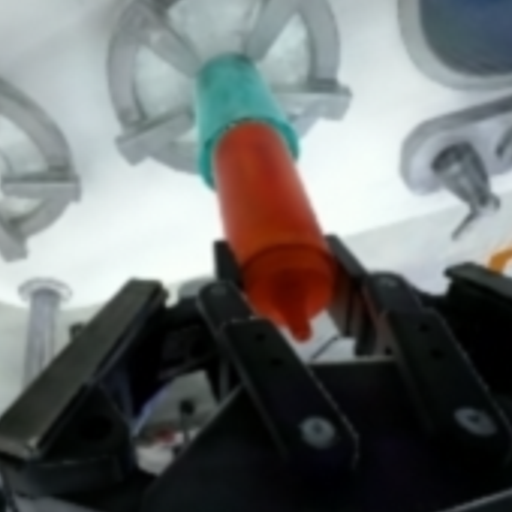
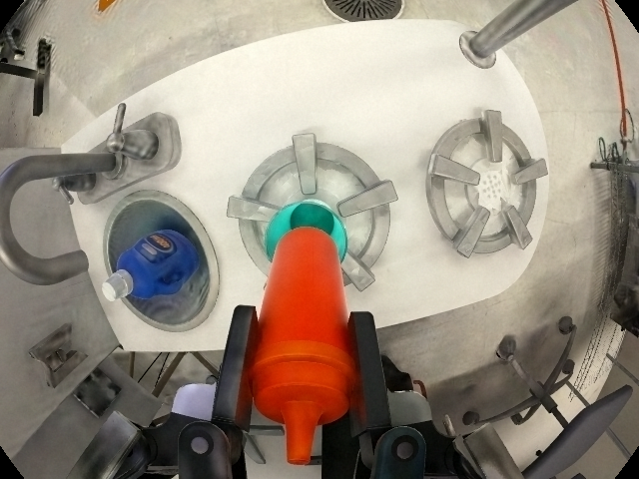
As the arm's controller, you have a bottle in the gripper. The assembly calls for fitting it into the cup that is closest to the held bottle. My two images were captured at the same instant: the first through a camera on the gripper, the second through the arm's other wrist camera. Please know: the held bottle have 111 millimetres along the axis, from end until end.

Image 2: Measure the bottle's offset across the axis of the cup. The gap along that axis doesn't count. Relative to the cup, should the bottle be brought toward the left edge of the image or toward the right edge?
It should be brought toward the left edge.
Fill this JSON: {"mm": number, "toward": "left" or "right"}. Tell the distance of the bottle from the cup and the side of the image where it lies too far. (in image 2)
{"mm": 2.2, "toward": "right"}
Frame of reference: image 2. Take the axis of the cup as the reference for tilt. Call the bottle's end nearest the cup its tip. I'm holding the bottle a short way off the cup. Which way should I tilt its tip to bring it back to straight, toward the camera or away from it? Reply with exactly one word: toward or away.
away
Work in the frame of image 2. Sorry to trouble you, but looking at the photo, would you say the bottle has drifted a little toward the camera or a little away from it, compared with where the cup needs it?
away
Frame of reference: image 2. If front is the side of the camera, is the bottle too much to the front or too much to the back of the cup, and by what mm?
Too much to the back, 5.2 mm.
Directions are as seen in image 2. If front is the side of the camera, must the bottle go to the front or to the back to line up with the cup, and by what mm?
To the front, 5.2 mm.
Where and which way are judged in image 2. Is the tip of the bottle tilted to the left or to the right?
The tip is tilted to the left.
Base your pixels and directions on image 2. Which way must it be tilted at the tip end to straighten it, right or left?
right
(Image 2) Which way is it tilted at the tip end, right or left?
left
